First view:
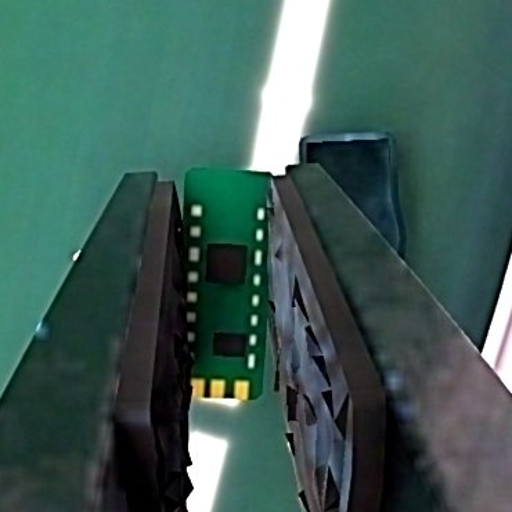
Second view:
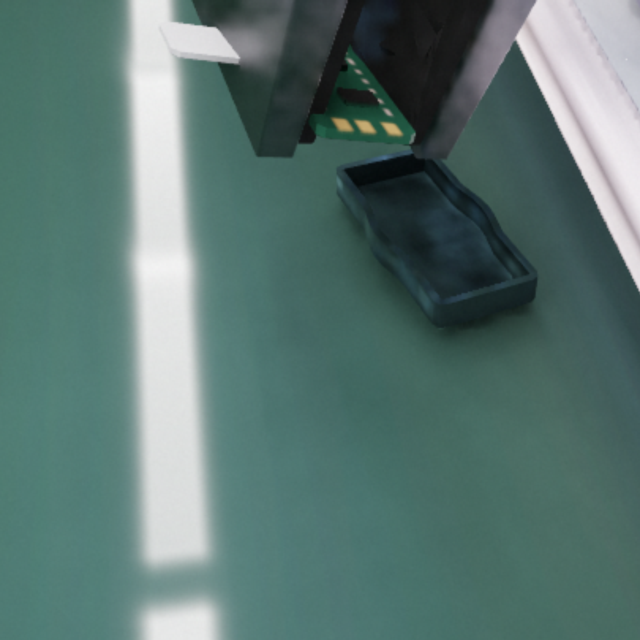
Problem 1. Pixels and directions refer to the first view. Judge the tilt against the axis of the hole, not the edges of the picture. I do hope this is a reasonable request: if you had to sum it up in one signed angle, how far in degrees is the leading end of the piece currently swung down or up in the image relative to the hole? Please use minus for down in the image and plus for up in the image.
-3°

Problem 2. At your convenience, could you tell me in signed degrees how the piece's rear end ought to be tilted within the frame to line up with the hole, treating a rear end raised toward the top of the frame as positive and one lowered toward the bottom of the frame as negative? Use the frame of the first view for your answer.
-3°

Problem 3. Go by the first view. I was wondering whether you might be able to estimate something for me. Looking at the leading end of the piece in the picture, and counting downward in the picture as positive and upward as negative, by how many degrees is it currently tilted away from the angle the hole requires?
+3°

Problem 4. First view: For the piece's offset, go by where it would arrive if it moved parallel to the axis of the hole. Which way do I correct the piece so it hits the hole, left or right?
right

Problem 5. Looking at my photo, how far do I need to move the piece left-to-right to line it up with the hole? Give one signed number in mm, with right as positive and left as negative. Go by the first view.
+14.8 mm

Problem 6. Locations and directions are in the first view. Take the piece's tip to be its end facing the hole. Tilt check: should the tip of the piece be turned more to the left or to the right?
right

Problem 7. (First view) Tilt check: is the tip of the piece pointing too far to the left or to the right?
left

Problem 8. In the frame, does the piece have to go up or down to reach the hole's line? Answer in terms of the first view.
It has to go up in the frame.

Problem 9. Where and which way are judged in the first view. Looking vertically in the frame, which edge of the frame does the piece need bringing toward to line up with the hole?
The top edge

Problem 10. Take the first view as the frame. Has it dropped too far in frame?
Yes
